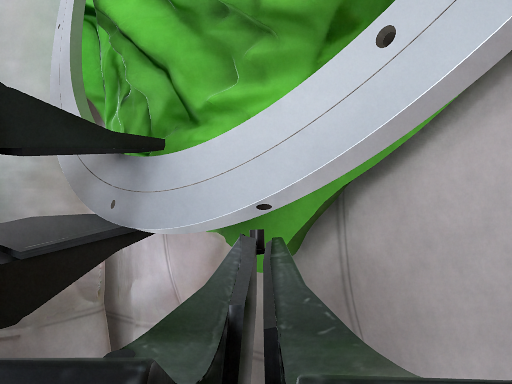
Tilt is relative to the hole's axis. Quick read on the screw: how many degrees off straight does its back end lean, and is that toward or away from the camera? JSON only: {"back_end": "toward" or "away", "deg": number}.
{"back_end": "away", "deg": 21}

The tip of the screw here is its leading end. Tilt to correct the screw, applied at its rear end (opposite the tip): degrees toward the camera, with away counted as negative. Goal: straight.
21°

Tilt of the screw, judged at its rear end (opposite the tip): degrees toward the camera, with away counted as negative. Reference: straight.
-21°

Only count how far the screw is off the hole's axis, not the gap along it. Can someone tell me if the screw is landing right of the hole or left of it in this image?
It's landing left of it.

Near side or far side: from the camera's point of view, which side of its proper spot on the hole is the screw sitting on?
Far side

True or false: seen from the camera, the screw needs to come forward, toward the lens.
True
